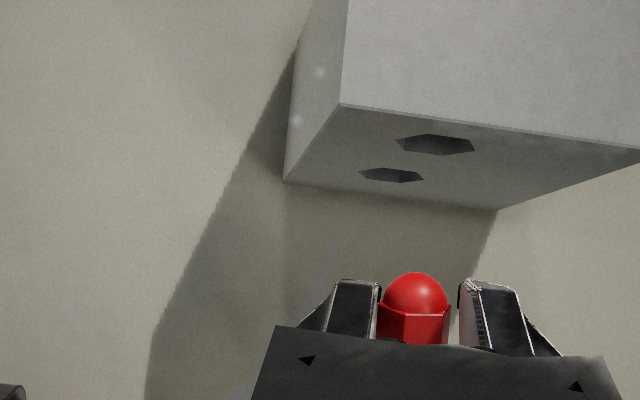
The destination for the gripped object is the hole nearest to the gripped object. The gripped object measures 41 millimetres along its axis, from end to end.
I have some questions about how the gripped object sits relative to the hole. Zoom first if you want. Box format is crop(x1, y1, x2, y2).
crop(200, 10, 590, 400)
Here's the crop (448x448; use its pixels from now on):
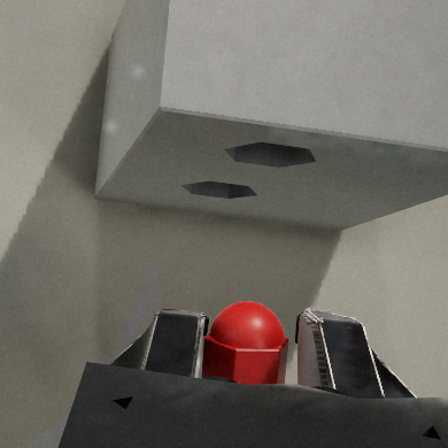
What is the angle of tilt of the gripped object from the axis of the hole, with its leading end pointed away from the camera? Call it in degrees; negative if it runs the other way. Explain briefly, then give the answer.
If it were straight, the gripped object would be seen about 85° from end-on
It's seen about 104° from end-on
Its back end leans 104 - 85 = 19° farther from the camera, so its leading end points closer to the camera
Answer: -19
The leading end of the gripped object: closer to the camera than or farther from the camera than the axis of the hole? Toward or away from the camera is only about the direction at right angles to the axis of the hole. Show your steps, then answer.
Leading end at (250, 302), hole at (270, 155)
Gap along the axis ≈ 30.2 mm
Pushed straight in, it lands at (261, 141)
Its miss has a component of 13.0 px closer to the camera
Scale that way ≈ 1.34 px/mm
Offset = 13.0 / 1.34 = 9.7 mm
Answer: Closer
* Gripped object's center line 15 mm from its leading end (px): (243, 381)
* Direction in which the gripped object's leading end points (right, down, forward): [0.06, -0.99, -0.16]
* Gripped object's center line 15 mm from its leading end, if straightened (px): (243, 386)
